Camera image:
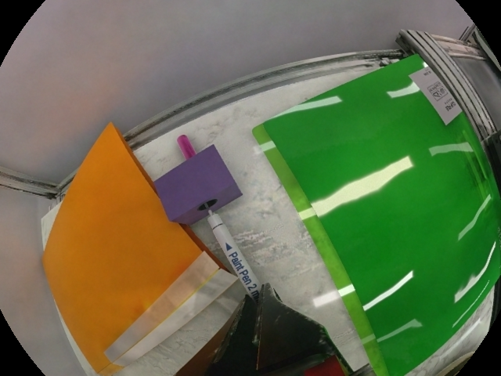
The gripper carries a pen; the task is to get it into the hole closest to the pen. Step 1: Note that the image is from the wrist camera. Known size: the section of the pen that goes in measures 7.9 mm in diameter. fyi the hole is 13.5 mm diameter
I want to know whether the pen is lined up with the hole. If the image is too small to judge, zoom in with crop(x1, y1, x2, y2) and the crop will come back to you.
crop(150, 190, 250, 290)
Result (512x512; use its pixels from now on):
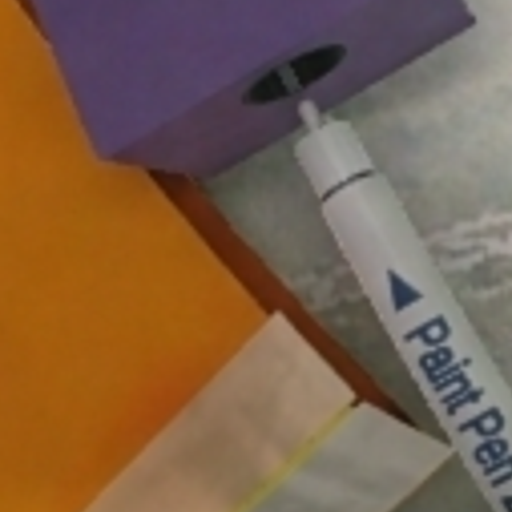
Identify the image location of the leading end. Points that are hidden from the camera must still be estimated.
(303, 101)
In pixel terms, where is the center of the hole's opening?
(294, 76)
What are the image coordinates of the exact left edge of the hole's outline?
(248, 99)
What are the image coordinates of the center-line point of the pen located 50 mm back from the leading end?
(495, 441)
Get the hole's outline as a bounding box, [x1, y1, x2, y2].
[248, 49, 339, 101]
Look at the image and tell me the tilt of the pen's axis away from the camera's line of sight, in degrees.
70 degrees
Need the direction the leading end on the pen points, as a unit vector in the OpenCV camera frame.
[-0.51, -0.79, 0.34]
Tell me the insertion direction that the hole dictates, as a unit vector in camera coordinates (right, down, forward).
[-0.50, -0.83, 0.25]
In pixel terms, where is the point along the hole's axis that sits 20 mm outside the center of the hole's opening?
(365, 208)
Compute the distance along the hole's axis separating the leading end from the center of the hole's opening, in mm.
3.6 mm
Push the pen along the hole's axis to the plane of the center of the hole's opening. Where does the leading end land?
(290, 77)
